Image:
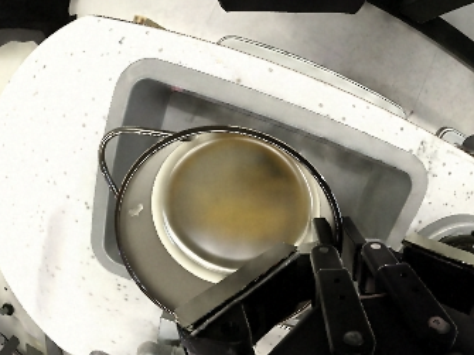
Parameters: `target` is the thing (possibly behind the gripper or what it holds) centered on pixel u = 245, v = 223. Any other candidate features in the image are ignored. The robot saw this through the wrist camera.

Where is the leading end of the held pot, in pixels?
(236, 207)
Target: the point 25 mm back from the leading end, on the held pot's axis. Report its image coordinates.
(231, 221)
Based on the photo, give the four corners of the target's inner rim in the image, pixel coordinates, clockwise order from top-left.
(134, 73), (418, 177), (335, 327), (102, 256)
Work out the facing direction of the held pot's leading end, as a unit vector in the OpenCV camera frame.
[-0.06, -0.31, 0.95]
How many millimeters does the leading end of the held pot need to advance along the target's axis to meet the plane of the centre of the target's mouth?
Hard to tell at this size: about 0 to 17 mm. A closer look would settle it.
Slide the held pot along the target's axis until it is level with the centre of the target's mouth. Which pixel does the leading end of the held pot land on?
(236, 205)
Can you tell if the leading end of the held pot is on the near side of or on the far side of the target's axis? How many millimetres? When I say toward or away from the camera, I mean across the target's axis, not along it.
12 mm to the near side
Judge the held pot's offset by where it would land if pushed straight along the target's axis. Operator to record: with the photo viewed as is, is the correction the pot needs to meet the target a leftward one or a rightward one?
Rightward
